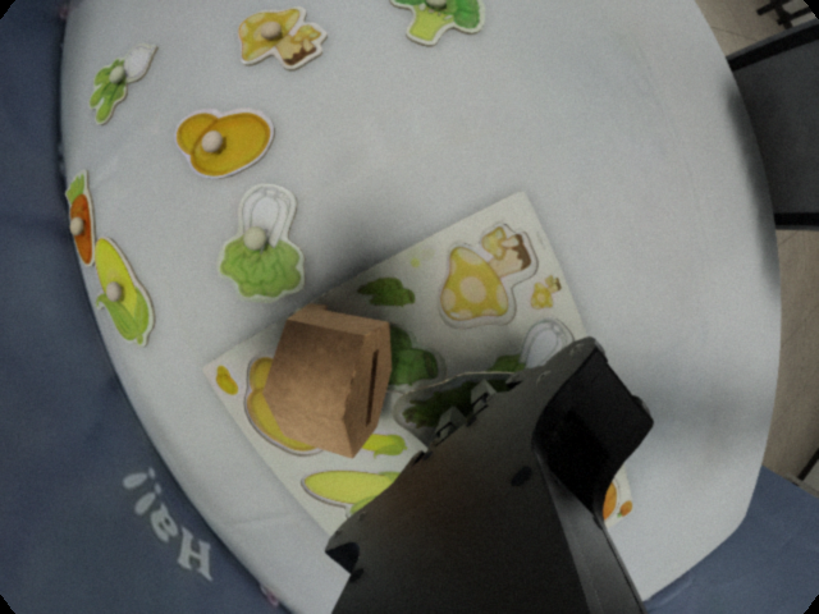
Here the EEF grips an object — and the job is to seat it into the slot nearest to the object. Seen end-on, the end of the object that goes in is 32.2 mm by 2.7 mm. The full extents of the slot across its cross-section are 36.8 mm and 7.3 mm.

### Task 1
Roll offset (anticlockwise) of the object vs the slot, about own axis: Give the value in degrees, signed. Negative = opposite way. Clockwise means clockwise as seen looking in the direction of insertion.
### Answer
-7

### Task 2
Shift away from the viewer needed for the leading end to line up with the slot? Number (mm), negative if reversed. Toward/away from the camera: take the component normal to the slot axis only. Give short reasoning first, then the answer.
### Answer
Leading end at (393, 408), slot at (371, 389)
Gap along the axis ≈ 11.7 mm
Pushed straight in, it lands at (368, 402)
Its miss has a component of 0.6 px toward the viewer
Scale that way ≈ 0.61 px/mm
Offset = 0.6 / 0.61 = 1.0 mm
Answer: 1.0

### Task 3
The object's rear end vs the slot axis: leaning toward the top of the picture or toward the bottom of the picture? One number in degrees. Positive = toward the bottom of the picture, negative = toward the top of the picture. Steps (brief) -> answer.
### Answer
Leading end at (393, 408)
20 mm back along its center line: (438, 417)
If it were straight, that would be at (437, 418)
The difference has a component of 1.0 px toward the top of the picture
At about 2.31 px/mm, that's 1.0 / 2.31 = 0.4 mm
Its rear end leans asin(0.4 / 20) = 1° that way, so its leading end points toward the bottom of the picture
Answer: -1

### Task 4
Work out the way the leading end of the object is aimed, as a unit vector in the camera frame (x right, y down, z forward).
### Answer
[-0.97, -0.14, 0.21]

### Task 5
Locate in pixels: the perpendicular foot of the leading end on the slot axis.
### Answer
(396, 394)
